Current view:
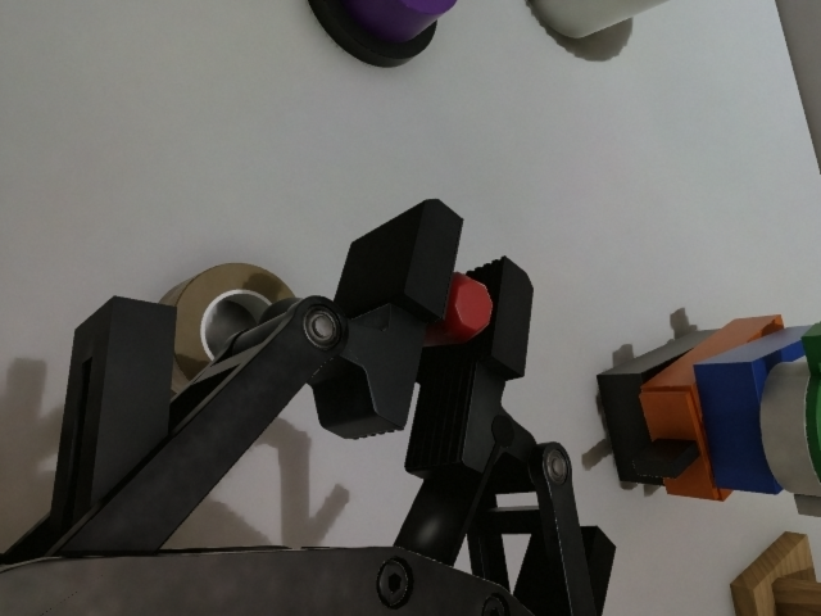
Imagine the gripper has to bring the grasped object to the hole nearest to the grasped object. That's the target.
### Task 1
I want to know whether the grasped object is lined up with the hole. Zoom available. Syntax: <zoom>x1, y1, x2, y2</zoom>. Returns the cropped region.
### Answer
<zoom>130, 230, 390, 490</zoom>
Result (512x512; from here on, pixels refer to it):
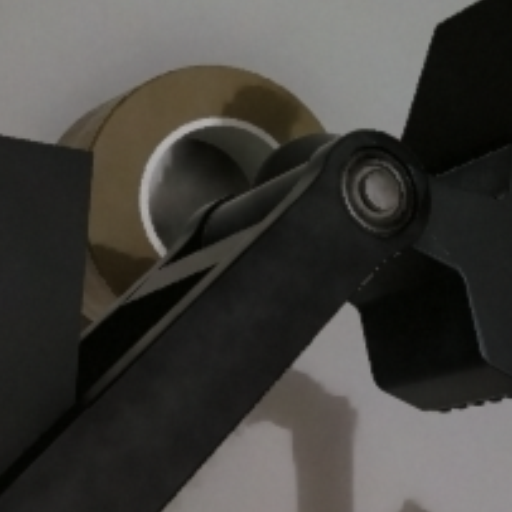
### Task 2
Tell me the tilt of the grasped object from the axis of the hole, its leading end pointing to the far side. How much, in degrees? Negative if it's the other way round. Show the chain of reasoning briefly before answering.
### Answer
Leading end at (316, 205)
10 mm back along its center line: (357, 198)
If it were straight, that would be at (357, 197)
The difference has a component of 0.0 px to the far side
At about 8.35 px/mm, that's 0.0 / 8.35 = 0.0 mm
Its rear end leans asin(0.0 / 10) = 0° that way
Answer: 0
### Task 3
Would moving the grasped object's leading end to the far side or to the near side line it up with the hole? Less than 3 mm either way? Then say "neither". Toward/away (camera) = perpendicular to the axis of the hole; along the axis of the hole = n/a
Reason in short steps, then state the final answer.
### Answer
Leading end at (316, 205), hole at (224, 200)
Gap along the axis ≈ 8.1 mm
Pushed straight in, it lands at (286, 211)
Its miss has a component of 58.1 px to the far side
Scale that way ≈ 8.07 px/mm
Offset = 58.1 / 8.07 = 7.2 mm
Answer: near side
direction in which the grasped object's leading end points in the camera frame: [-0.60, 0.11, 0.79]
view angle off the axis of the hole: 22°
